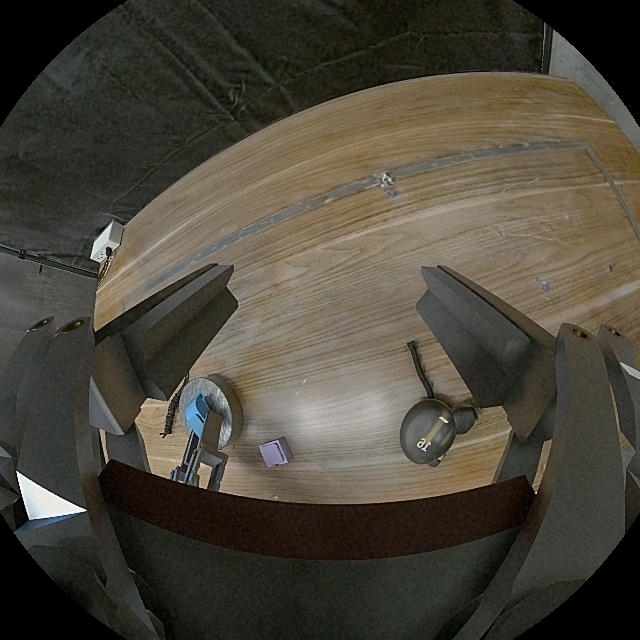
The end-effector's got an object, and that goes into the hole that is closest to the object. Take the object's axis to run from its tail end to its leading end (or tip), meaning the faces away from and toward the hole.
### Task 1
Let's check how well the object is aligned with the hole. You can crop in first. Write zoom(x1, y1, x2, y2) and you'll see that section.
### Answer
zoom(170, 370, 270, 470)
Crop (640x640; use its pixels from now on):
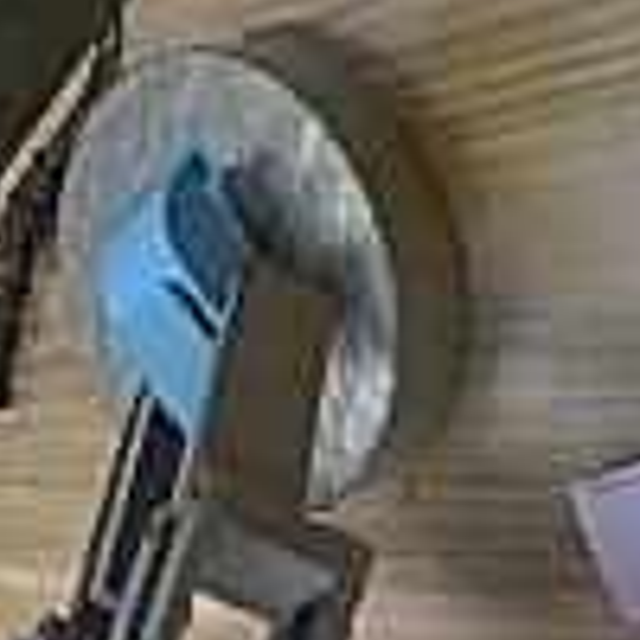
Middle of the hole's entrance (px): (209, 290)
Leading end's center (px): (222, 286)
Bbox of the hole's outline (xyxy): [117, 148, 311, 428]
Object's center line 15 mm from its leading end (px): (177, 313)
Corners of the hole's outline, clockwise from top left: (197, 148), (311, 350), (223, 428), (117, 233)
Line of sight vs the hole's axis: 46.6 deg
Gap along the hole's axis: 12.7 mm
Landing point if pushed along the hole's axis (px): (261, 279)
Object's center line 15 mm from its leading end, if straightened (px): (172, 295)
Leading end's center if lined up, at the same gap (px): (169, 297)
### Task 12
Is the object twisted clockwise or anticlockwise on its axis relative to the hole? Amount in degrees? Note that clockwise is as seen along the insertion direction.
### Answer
2.4 deg clockwise
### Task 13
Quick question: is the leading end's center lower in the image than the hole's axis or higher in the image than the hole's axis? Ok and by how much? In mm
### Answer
0.3 mm higher
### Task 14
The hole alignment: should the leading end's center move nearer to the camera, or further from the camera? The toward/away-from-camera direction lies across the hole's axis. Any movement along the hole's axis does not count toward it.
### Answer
Further
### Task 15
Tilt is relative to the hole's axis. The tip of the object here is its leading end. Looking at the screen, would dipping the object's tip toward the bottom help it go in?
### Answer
Yes
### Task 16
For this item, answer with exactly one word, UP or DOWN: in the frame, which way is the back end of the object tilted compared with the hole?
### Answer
DOWN
